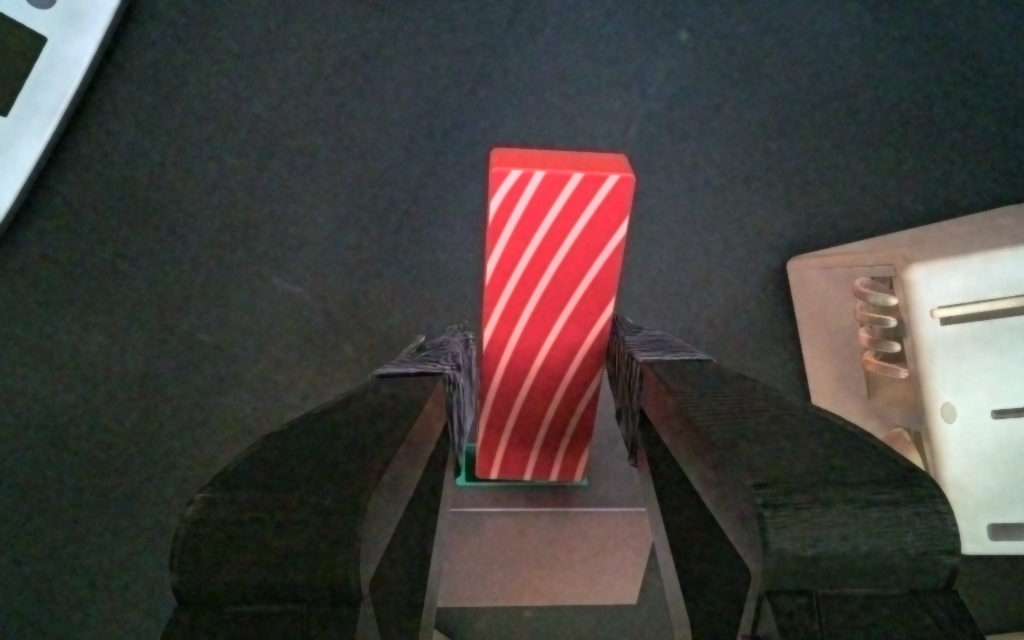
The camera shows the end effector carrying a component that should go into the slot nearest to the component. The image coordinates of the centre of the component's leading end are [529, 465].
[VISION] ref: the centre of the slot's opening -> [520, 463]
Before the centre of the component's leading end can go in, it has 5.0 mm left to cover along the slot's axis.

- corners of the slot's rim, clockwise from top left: [464, 446], [572, 446], [578, 482], [465, 482]
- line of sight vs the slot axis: 45°
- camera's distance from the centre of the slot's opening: 17.6 cm
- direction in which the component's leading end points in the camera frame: [-0.06, 0.83, 0.56]
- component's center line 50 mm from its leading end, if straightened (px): [549, 282]
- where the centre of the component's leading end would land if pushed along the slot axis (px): [527, 480]
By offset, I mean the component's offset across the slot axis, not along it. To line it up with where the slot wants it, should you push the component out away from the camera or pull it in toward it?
Push out
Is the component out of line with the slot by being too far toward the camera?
Yes
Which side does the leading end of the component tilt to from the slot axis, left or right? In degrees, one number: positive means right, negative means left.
0
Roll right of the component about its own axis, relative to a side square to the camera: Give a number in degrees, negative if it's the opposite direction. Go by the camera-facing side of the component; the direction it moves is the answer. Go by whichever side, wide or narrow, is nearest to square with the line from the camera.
7
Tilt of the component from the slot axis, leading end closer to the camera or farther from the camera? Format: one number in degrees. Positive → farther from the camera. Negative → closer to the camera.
0
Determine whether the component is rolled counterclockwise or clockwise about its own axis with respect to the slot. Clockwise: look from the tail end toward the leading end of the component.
clockwise
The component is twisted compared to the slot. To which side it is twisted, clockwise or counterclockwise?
Clockwise
